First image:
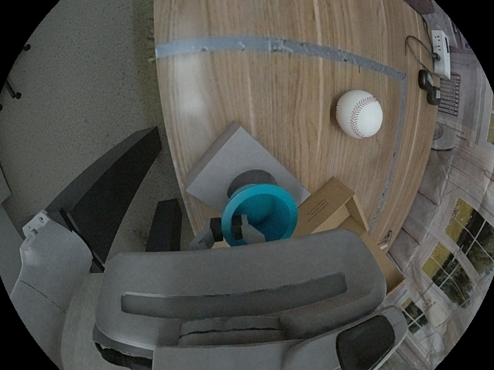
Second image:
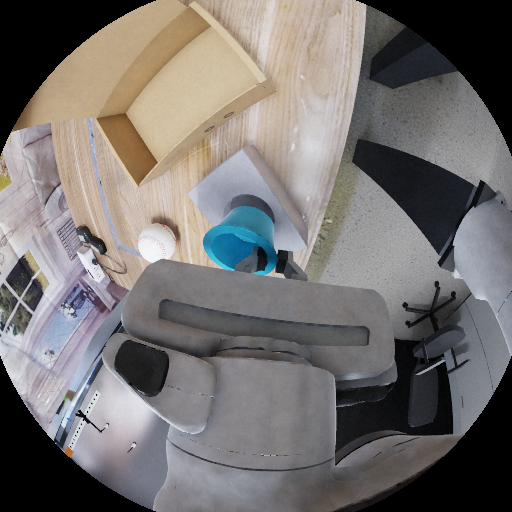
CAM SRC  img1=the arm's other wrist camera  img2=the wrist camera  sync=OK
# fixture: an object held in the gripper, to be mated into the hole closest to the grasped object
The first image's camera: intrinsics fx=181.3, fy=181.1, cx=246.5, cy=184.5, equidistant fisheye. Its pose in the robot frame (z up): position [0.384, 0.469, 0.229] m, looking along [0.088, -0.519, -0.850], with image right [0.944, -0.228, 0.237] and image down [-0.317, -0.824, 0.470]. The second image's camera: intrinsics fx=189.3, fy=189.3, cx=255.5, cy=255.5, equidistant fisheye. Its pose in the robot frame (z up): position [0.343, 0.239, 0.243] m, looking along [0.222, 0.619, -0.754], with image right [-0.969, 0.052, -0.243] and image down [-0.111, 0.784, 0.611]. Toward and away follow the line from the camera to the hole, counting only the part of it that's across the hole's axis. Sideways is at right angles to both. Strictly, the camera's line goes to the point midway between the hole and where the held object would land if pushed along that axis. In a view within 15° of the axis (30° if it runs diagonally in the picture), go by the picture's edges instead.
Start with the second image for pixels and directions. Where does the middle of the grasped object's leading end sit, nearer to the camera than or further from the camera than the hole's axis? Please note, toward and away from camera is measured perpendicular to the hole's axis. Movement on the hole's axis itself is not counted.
nearer
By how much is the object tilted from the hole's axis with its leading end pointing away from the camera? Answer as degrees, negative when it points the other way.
-12
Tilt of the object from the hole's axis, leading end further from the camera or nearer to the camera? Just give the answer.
nearer
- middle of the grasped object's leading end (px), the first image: [251, 206]
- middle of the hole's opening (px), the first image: [253, 193]
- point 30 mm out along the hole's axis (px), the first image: [260, 207]
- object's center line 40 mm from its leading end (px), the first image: [261, 222]
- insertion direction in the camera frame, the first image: [-0.24, -0.47, 0.85]
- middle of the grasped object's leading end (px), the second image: [250, 225]
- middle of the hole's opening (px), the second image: [248, 219]
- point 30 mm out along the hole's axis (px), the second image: [240, 231]
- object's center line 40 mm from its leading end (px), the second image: [239, 253]
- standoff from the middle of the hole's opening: 20 mm
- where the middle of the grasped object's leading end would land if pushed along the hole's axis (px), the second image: [254, 217]
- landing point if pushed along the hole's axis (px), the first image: [247, 197]
